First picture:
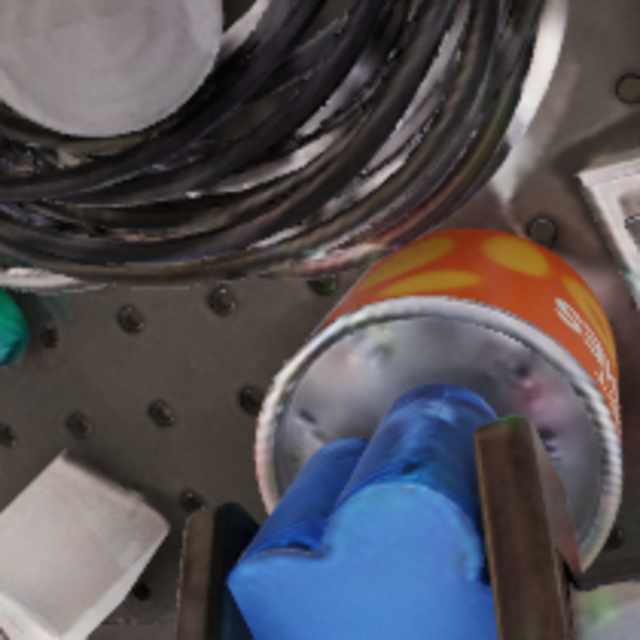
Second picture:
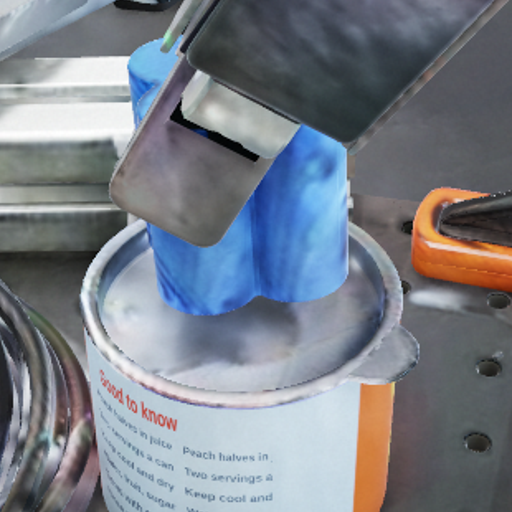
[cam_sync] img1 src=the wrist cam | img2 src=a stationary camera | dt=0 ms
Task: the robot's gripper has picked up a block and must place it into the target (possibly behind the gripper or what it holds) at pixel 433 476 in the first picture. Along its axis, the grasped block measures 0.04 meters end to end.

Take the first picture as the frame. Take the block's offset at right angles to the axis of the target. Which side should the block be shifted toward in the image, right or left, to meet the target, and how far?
Left, 0.9 mm
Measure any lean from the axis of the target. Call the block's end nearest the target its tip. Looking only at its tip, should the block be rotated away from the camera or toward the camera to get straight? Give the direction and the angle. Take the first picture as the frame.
Toward the camera, 5°
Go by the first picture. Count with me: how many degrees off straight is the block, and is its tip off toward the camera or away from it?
5 degrees, away from the camera.
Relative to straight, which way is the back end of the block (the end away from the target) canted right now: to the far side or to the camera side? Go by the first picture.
Camera side
